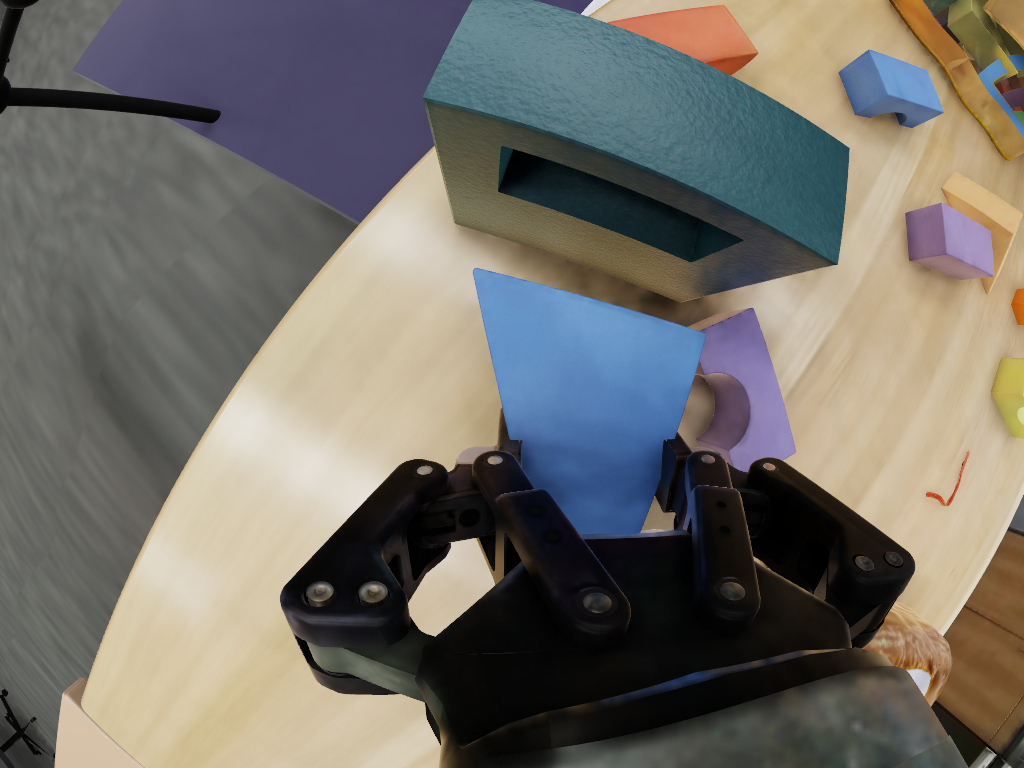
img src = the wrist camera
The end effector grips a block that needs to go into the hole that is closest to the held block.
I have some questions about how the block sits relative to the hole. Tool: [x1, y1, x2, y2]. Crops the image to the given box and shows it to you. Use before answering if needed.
[350, 100, 890, 640]
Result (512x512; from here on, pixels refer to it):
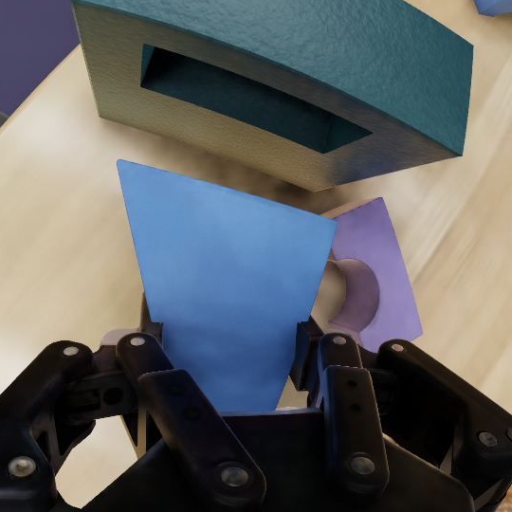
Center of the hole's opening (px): (248, 103)
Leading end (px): (223, 188)
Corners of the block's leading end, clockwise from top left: (116, 157), (339, 221), (300, 213), (123, 164)
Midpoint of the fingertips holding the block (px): (216, 311)
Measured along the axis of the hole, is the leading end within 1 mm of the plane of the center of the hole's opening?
No
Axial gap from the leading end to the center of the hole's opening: 28.9 mm
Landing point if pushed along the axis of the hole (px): (246, 114)
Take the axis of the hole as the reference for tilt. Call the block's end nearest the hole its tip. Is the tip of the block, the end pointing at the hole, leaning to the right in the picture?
No
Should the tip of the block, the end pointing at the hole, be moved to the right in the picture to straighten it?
Yes
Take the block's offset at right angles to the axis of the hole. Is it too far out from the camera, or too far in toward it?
Too far out from the camera, 10.4 mm.
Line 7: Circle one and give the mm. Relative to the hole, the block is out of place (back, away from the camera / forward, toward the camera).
Back, away from the camera, 10.4 mm
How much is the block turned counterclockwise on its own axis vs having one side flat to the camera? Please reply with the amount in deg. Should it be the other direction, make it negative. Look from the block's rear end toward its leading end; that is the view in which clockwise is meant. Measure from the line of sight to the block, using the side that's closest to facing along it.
-10.0
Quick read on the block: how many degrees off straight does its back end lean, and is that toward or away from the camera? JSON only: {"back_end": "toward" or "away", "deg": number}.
{"back_end": "away", "deg": 7.8}
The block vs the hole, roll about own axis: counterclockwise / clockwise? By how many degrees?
0.1° clockwise
